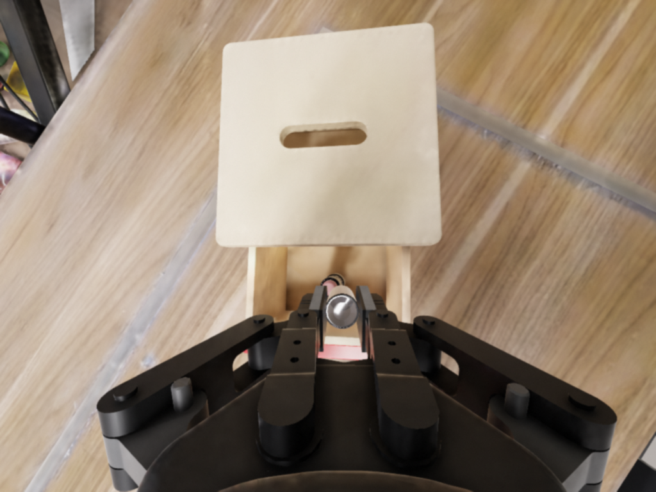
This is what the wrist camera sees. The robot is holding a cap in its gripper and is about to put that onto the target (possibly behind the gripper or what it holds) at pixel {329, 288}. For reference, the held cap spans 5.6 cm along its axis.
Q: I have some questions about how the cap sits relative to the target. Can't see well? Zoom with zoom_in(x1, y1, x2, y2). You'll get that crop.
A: zoom_in(300, 270, 400, 370)
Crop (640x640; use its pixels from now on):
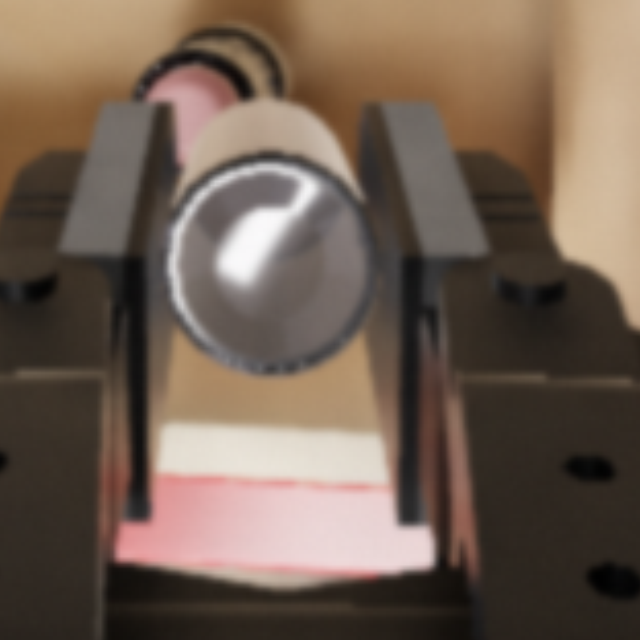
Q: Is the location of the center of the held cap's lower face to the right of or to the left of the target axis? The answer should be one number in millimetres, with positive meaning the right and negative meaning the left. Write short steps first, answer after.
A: Leading end at [265, 180], target at [188, 118]
Gap along the axis ≈ 2.8 mm
Pushed straight on, it lands at [267, 177]
Its miss has a component of 79.3 px to the right
Scale that way ≈ 8.51 px/mm
Offset = 79.3 / 8.51 = 9.3 mm
Answer: 9.3
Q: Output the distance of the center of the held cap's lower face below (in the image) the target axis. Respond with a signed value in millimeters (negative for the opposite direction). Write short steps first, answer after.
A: Leading end at [265, 180], target at [188, 118]
Gap along the axis ≈ 2.8 mm
Pushed straight on, it lands at [267, 177]
Its miss has a component of 57.9 px toward the bottom of the picture
Scale that way ≈ 8.58 px/mm
Offset = 57.9 / 8.58 = 6.7 mm
Answer: 6.7
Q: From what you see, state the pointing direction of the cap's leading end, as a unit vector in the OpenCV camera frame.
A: [0.05, 0.08, 1.00]
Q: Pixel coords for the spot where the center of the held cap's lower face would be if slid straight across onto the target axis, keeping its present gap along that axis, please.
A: [185, 120]
